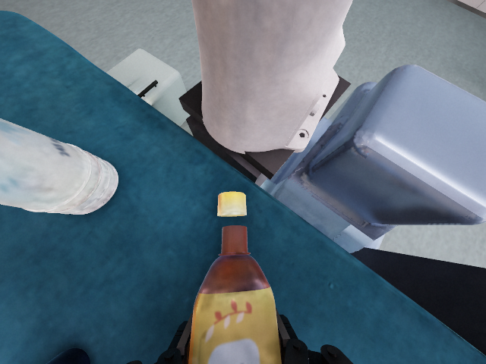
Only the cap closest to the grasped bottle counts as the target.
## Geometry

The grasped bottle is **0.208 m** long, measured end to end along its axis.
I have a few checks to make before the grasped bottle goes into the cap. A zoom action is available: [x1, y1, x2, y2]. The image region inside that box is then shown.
[150, 180, 330, 360]
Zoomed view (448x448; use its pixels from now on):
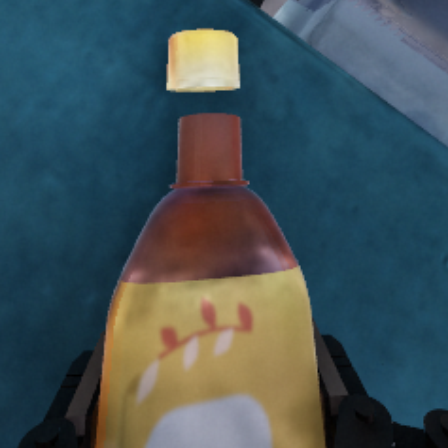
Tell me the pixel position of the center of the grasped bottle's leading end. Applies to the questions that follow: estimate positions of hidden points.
[209, 118]
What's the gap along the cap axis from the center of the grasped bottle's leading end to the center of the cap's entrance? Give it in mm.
12.3 mm
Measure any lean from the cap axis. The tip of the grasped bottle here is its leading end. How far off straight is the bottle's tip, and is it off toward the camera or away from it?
11°, away from the camera
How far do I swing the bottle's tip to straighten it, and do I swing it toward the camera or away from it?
11°, toward the camera
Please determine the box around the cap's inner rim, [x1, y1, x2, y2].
[172, 86, 234, 90]
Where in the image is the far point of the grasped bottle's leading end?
[209, 124]
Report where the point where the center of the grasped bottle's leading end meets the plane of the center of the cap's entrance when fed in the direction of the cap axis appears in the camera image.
[209, 88]
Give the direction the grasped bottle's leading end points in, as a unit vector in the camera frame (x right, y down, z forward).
[-0.04, -0.89, 0.45]
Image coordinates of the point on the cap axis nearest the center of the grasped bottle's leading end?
[204, 118]
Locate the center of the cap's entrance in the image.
[203, 89]
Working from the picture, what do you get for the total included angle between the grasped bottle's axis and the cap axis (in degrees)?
11°
